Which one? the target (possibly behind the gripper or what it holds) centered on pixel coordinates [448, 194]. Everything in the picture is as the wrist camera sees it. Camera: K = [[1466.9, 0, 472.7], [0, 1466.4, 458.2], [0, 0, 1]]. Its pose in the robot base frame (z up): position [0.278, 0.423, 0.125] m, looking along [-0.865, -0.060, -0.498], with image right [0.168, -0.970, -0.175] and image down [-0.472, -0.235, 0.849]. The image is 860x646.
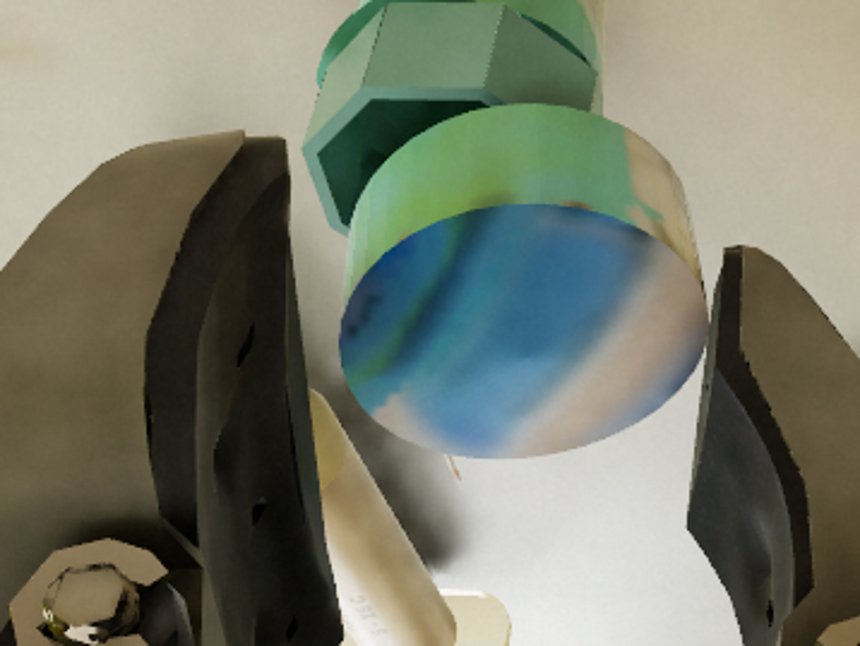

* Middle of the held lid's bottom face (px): [516, 246]
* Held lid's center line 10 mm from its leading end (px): [514, 323]
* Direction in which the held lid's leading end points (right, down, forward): [0.04, -0.76, 0.64]
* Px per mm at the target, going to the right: 10.8
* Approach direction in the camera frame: [0.17, -0.85, 0.50]
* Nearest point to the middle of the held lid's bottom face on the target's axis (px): [438, 232]
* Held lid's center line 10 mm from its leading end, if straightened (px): [498, 334]
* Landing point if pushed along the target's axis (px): [524, 207]
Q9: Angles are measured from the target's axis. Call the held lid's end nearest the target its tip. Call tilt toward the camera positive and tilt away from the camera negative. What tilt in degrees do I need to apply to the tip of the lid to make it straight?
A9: +11°
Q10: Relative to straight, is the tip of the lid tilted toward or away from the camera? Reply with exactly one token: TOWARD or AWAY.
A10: AWAY
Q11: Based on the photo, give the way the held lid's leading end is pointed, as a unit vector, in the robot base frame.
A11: [-0.19, 0.10, -0.98]
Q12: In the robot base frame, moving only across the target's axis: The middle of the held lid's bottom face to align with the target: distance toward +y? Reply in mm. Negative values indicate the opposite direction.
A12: +7.2
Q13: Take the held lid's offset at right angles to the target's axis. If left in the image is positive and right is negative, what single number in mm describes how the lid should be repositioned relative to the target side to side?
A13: +7.2 mm
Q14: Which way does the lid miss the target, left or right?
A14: right
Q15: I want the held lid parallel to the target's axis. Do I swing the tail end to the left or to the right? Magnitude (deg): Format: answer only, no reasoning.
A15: 6° left
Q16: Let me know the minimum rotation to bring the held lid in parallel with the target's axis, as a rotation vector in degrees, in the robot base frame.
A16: [-6, -11, 0]
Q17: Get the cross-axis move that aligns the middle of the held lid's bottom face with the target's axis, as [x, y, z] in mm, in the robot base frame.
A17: [-0.9, 7.2, 0.0]
